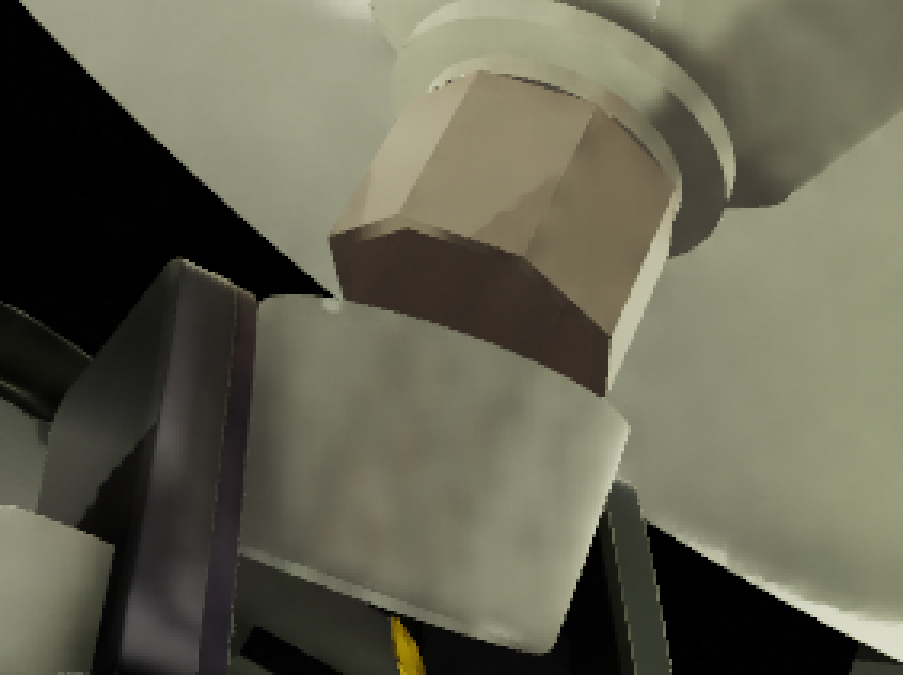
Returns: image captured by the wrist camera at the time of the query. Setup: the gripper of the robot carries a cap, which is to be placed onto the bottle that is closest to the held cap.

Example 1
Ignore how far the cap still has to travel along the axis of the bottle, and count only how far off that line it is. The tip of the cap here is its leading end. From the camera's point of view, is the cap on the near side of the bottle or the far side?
The far side.

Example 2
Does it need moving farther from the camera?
No.

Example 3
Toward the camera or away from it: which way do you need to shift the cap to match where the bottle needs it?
Toward

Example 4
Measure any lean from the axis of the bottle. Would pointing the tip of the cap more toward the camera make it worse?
Yes

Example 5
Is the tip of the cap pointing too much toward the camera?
Yes

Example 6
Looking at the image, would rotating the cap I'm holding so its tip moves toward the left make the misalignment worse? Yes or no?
Yes

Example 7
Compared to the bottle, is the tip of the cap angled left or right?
Left.

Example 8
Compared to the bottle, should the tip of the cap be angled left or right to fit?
Right.
